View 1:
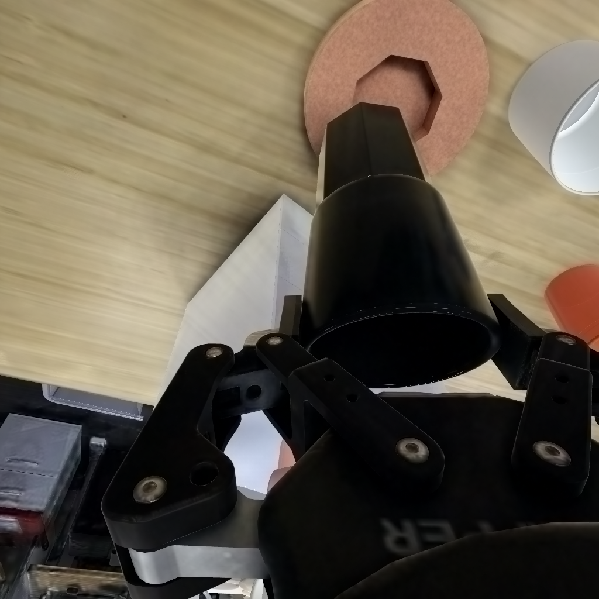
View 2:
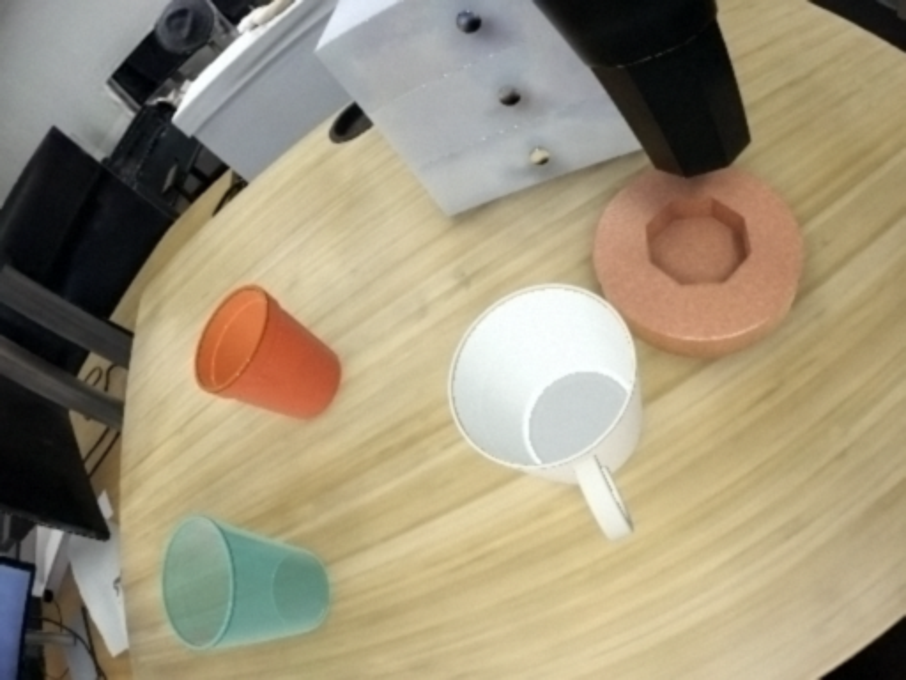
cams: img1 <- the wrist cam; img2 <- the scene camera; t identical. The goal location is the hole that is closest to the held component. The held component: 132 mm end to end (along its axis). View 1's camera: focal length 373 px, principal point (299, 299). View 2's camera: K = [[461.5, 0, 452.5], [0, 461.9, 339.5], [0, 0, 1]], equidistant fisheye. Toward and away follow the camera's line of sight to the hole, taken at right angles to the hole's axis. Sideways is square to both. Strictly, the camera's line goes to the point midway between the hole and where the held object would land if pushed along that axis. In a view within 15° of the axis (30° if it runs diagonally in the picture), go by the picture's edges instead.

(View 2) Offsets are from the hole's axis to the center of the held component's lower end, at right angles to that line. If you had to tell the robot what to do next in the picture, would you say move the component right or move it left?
I'd say move it left.
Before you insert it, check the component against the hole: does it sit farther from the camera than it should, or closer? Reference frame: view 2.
Farther
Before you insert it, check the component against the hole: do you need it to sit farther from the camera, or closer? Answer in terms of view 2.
Closer
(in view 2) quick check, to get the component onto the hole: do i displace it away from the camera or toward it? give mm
toward the camera, 24.2 mm
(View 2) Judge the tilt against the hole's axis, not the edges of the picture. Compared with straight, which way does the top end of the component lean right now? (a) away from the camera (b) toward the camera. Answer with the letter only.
a
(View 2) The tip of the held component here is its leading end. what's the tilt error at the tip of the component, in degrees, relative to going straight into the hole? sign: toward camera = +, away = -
+9°
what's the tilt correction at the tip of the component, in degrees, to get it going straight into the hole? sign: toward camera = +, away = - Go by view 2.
-9°
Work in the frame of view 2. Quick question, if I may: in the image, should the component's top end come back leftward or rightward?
It should come back 13° rightward.
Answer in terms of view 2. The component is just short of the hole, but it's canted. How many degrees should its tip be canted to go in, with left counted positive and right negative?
+13°
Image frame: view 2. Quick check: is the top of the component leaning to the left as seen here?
Yes.
